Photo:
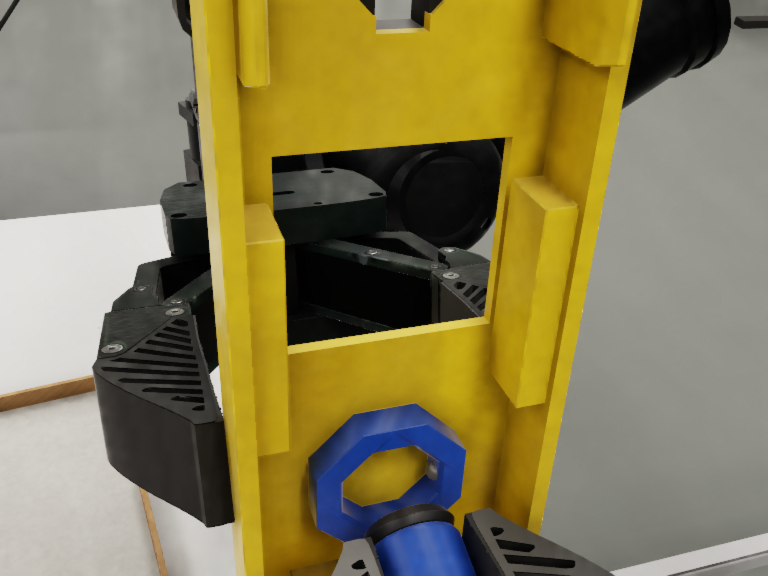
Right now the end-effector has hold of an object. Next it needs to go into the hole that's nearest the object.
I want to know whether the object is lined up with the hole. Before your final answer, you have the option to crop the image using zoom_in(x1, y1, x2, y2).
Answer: zoom_in(300, 386, 490, 576)
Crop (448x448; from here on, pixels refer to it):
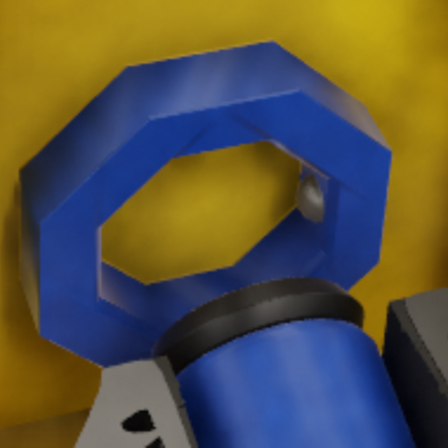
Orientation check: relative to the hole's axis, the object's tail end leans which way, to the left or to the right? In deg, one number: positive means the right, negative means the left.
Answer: -6
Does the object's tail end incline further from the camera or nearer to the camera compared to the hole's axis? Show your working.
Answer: Leading end at [247, 325]
10 mm back along its center line: [280, 424]
If it were straight, that would be at [283, 404]
The difference has a component of 21.3 px further from the camera
At about 6.78 px/mm, that's 21.3 / 6.78 = 3.1 mm
Its tail end leans asin(3.1 / 10) = 18° that way, so its leading end points nearer to the camera
Final answer: Further
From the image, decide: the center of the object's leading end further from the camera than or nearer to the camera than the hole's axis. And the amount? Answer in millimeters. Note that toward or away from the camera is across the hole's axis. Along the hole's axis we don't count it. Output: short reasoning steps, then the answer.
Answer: Leading end at [247, 325], hole at [216, 245]
Gap along the axis ≈ 7.3 mm
Pushed straight in, it lands at [222, 271]
Its miss has a component of 25.7 px further from the camera
Scale that way ≈ 6.86 px/mm
Offset = 25.7 / 6.86 = 3.7 mm
Final answer: Further, 3.7 mm
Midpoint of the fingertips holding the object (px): [275, 434]
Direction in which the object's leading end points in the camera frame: [-0.30, -0.75, 0.59]
